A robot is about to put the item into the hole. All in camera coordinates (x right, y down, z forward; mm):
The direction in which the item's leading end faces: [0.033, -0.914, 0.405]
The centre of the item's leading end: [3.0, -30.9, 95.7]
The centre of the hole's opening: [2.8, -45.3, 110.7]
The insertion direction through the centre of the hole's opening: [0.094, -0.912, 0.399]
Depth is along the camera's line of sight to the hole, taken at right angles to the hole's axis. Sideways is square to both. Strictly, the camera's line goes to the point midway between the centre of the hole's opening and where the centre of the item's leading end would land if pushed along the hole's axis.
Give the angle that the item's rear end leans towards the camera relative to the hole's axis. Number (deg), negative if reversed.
1
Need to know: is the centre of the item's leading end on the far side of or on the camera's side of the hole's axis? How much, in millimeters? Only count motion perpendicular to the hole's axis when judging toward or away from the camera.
Camera's side, 8 mm
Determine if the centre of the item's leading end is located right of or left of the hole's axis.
Right
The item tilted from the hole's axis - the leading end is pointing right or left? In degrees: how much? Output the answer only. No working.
Left, 3°
